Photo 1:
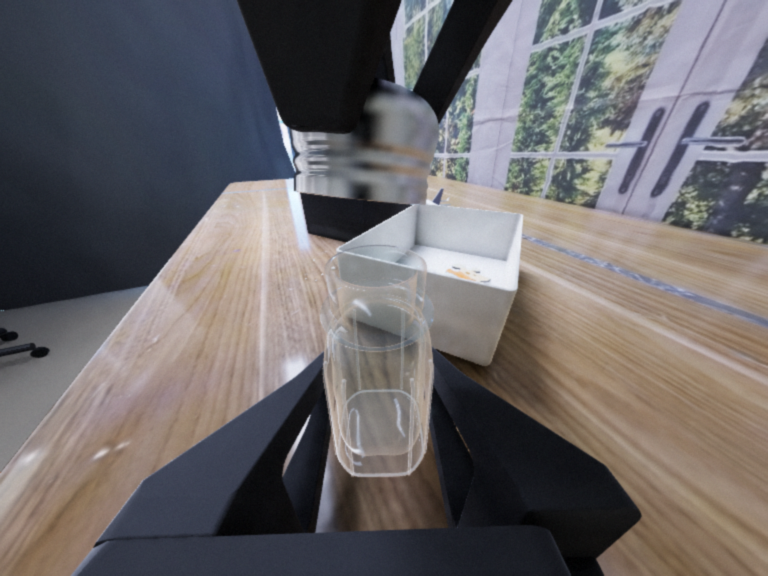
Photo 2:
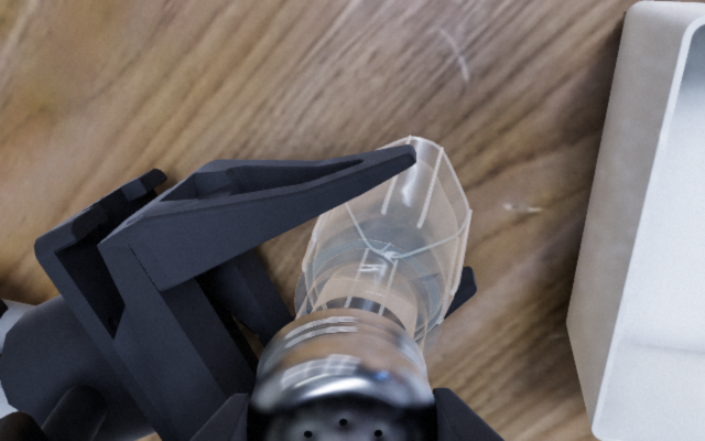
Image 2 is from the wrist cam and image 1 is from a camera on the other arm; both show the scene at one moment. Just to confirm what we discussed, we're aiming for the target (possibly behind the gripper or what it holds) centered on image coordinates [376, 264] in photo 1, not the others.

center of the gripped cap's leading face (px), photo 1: (362, 198)
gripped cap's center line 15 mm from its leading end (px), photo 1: (366, 130)
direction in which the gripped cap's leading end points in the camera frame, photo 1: [-0.10, 0.92, 0.37]
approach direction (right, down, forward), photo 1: [0.01, 0.84, 0.54]
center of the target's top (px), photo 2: (355, 345)
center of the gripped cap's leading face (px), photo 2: (341, 380)
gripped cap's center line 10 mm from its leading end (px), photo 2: (342, 415)
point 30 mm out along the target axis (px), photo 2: (325, 437)
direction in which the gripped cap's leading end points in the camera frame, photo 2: [-0.03, -0.40, 0.92]
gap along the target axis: 18.2 mm
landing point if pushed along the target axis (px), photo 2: (358, 330)
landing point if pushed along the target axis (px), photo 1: (365, 260)
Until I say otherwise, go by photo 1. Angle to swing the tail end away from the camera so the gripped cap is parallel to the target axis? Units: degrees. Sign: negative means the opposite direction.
-11
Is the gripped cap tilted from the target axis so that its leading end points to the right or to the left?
left
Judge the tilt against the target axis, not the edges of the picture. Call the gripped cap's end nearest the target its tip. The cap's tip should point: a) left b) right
b
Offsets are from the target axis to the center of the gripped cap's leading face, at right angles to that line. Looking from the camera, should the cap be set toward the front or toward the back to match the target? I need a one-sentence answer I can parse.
It should be set toward the front.
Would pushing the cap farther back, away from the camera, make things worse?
Yes
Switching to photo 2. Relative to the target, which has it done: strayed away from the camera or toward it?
toward
